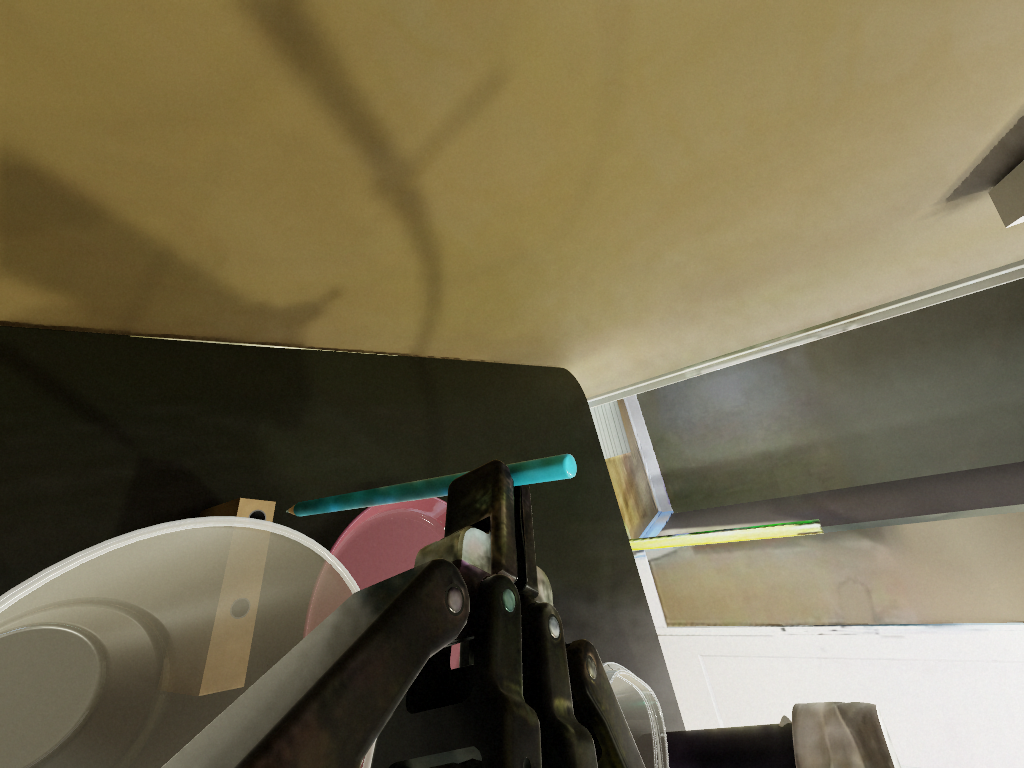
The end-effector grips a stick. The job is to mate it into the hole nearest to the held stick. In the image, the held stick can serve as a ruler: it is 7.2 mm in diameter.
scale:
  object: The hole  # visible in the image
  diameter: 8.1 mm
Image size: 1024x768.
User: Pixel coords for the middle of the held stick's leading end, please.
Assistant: (286, 511)

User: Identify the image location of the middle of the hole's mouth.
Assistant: (257, 518)

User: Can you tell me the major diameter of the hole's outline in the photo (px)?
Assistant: 16 px

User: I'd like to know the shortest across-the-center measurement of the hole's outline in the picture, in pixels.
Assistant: 15 px

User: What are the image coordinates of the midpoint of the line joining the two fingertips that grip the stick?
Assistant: (489, 482)

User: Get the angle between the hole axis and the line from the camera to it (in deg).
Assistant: 26.1 deg

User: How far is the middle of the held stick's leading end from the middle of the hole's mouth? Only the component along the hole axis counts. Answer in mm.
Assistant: 19.9 mm

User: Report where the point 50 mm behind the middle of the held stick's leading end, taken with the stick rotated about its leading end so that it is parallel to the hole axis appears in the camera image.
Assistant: (344, 495)

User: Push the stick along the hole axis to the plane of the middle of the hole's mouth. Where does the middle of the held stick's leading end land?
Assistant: (267, 516)

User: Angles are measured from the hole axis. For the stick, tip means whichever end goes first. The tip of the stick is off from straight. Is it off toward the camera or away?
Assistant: away

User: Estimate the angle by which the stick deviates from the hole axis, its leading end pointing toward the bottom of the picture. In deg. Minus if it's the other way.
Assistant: -3.1

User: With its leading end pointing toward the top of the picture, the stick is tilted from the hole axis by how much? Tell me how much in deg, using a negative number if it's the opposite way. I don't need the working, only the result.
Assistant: 3.1

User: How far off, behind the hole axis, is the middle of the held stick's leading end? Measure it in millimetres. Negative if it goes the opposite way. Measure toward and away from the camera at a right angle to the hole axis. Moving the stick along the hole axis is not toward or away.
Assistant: 5.3

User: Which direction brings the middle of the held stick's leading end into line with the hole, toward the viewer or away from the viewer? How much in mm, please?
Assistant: toward, 5.3 mm

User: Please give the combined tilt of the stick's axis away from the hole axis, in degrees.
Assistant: 5.2 deg
